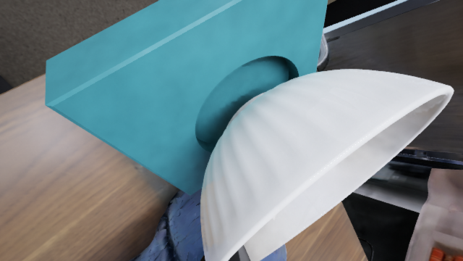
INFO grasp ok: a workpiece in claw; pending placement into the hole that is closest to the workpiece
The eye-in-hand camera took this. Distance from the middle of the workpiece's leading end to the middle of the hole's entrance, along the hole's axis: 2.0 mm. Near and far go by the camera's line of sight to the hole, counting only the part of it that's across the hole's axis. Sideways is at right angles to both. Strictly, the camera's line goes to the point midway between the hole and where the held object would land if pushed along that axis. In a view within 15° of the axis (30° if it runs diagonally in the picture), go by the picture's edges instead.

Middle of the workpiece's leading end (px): [258, 123]
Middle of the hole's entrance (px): [251, 113]
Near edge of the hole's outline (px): [222, 79]
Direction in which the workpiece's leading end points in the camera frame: [-0.50, -0.66, 0.56]
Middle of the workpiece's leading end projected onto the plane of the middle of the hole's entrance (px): [256, 122]
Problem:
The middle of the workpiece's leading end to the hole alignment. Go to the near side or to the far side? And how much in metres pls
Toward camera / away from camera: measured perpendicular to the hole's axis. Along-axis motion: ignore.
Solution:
Near side, 0.0137 m
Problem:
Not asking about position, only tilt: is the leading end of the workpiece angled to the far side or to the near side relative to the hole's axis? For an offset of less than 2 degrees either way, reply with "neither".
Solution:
neither
